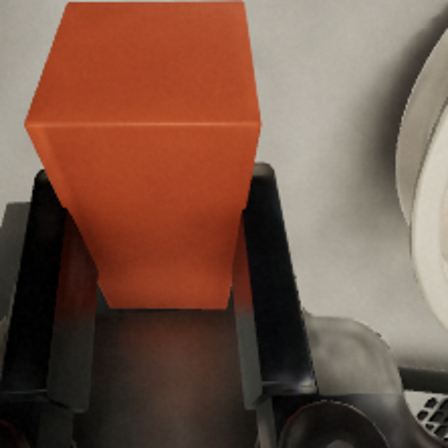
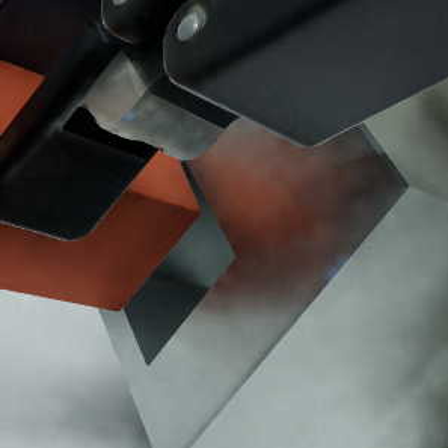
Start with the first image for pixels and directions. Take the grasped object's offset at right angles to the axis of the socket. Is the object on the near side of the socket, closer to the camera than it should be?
Yes

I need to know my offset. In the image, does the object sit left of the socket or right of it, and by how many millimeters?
Right of it, 12.5 mm

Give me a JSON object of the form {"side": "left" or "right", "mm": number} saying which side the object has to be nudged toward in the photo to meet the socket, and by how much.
{"side": "left", "mm": 12.5}

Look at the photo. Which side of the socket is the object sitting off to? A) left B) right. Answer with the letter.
B

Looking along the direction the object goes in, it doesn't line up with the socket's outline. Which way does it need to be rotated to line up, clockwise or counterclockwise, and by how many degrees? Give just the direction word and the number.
counterclockwise 3
